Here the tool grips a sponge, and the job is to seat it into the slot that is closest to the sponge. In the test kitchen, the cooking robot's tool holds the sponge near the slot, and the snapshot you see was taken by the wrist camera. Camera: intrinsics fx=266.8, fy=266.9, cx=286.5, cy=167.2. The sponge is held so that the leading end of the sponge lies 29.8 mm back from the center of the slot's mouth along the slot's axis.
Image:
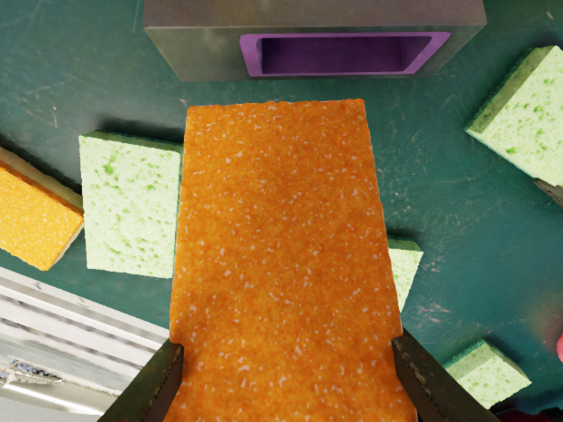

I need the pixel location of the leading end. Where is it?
(276, 113)
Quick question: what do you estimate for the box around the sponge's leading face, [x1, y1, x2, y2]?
[186, 95, 363, 128]
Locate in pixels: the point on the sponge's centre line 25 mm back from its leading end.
(278, 169)
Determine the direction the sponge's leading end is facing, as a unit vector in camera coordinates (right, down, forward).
[-0.05, -0.94, 0.33]
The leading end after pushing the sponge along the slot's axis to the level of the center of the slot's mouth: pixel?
(274, 50)
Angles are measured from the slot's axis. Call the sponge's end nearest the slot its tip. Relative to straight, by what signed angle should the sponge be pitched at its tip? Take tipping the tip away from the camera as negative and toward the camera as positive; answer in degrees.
+8°
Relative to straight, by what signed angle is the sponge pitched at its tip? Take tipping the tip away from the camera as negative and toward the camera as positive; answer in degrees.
-8°
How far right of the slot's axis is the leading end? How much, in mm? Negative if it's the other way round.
-28.7
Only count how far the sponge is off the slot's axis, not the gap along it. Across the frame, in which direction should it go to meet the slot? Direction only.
right
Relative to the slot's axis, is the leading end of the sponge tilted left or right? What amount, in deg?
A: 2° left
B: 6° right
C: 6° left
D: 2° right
A
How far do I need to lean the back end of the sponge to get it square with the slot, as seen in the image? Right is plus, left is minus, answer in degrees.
-2°
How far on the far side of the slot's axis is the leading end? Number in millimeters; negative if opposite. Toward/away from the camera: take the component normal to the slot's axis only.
-9.3
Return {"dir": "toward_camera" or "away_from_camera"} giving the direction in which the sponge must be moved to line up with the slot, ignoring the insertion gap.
{"dir": "away_from_camera"}
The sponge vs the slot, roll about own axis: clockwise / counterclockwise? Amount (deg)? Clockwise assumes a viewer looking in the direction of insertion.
1° counterclockwise
